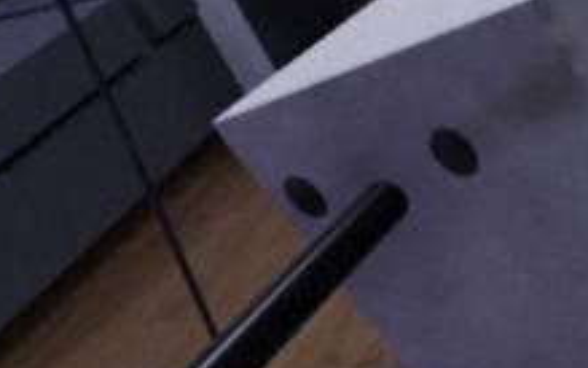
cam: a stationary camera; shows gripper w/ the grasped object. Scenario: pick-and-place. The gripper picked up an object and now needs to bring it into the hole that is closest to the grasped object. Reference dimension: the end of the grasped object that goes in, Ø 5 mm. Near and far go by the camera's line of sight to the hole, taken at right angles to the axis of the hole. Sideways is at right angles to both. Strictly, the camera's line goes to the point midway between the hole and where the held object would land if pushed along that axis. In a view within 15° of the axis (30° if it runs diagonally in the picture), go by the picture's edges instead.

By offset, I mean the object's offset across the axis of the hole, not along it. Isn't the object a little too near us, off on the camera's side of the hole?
No

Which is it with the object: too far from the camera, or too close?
Too far from the camera, 5.8 mm.

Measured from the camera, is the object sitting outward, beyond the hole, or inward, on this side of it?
Outward

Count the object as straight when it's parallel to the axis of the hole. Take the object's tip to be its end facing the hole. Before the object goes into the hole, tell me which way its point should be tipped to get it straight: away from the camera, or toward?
Away

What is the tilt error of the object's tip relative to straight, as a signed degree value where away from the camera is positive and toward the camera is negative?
-5°

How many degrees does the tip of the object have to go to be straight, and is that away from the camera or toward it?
5°, away from the camera

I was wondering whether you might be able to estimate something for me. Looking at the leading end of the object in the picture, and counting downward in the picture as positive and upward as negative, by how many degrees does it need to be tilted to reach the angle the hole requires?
+2°

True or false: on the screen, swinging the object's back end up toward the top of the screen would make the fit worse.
False

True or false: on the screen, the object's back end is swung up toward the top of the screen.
False
